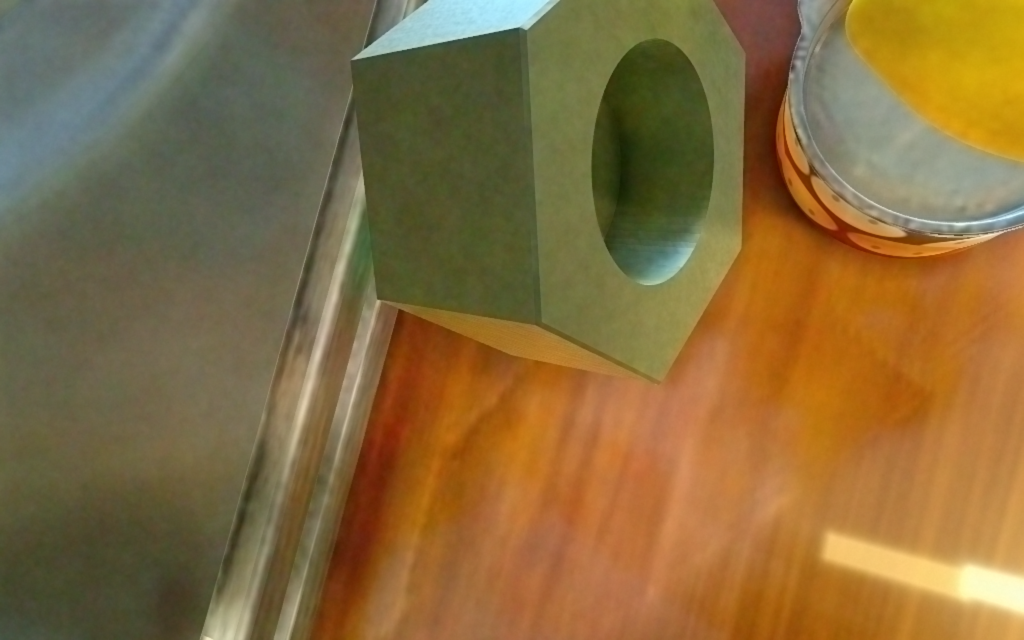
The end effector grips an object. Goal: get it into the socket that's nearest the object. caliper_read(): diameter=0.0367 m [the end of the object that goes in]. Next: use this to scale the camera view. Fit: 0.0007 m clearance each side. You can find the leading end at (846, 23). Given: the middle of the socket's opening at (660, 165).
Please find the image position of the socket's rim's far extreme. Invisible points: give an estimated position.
(713, 154)
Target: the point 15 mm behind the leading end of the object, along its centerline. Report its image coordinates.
(972, 7)
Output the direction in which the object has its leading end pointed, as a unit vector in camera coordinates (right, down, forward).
[-0.77, -0.13, 0.62]
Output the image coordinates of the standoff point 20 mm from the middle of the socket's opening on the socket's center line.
(786, 162)
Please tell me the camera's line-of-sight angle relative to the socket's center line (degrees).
60°
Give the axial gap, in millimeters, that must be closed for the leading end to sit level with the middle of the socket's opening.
23.9 mm
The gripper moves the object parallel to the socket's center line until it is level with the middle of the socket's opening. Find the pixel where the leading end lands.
(690, 45)
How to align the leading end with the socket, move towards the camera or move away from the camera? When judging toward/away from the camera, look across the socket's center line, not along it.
towards
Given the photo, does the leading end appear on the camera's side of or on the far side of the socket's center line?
far side
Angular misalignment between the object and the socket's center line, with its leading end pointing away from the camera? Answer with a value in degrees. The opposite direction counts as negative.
-2
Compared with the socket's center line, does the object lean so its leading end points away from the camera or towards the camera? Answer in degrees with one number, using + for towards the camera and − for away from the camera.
2
